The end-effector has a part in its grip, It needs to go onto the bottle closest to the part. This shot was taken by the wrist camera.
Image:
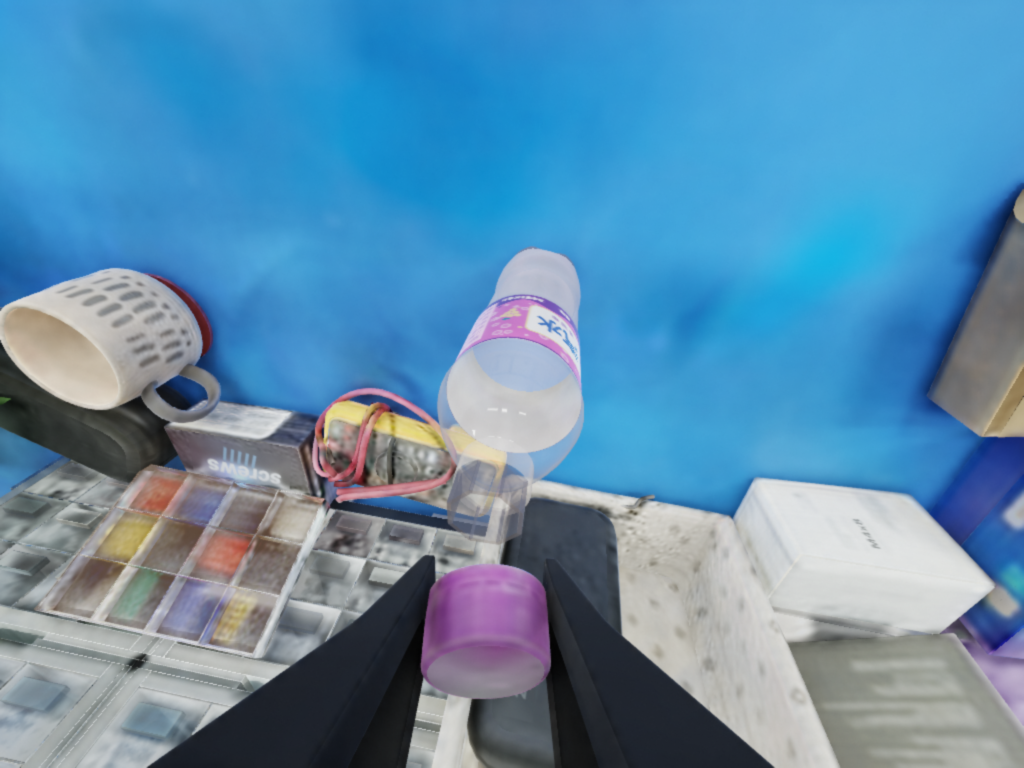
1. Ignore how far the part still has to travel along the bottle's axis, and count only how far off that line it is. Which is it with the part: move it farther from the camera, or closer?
Move it closer to the camera, 2.3 mm.
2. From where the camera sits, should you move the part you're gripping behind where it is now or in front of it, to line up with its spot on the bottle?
In front
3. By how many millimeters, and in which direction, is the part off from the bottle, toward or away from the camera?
2.3 mm away from the camera
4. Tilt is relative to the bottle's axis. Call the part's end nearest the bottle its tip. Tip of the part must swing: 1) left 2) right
2
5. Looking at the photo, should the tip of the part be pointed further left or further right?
It should be pointed further right.
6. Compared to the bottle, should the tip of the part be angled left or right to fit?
Right.
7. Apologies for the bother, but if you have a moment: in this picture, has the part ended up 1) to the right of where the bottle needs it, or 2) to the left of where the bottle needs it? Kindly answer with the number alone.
1
